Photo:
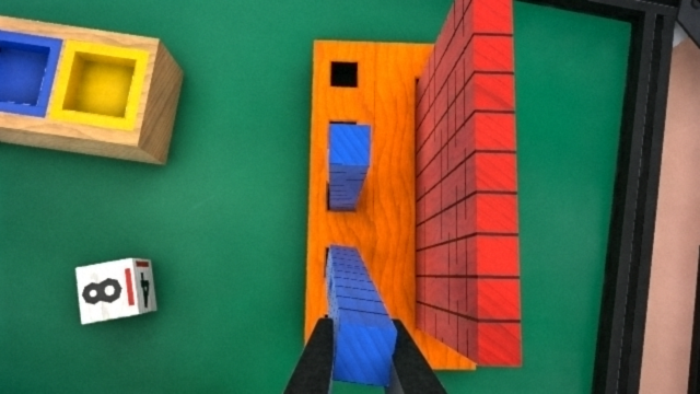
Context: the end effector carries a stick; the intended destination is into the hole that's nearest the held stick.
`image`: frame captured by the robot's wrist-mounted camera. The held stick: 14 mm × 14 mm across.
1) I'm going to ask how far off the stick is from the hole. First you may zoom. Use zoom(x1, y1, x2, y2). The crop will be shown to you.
zoom(290, 200, 400, 310)
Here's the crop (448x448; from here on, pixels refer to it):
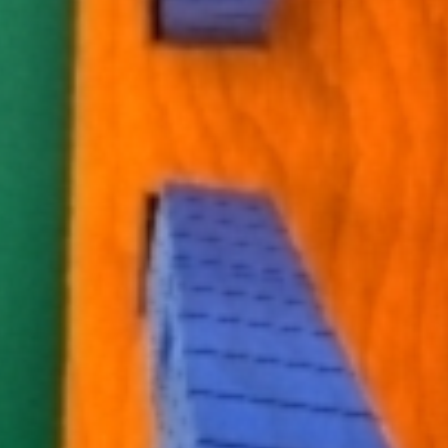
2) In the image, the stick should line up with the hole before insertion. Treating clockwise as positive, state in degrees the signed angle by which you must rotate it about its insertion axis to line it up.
-7°
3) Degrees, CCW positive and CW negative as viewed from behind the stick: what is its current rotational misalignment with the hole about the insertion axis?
-7°
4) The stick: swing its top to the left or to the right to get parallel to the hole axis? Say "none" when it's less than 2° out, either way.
none
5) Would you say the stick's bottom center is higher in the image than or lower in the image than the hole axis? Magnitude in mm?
higher, 0.6 mm
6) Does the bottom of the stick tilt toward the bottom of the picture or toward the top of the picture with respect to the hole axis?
up
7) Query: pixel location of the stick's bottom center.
[209, 243]
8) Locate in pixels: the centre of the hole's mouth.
[203, 252]
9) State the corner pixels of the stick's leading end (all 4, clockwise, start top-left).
[162, 179], [273, 195], [256, 306], [145, 290]
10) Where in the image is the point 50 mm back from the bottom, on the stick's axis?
[228, 324]
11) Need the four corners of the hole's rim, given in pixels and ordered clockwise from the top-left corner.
[144, 189], [264, 192], [262, 315], [141, 313]
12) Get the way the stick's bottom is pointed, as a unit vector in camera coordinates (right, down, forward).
[-0.06, -0.04, 1.00]
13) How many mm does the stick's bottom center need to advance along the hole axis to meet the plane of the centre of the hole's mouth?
Hard to tell from nearly end-on: roughly 9 to 39 mm. A look from the side would settle it.
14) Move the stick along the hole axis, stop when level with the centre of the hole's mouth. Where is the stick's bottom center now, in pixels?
[206, 248]
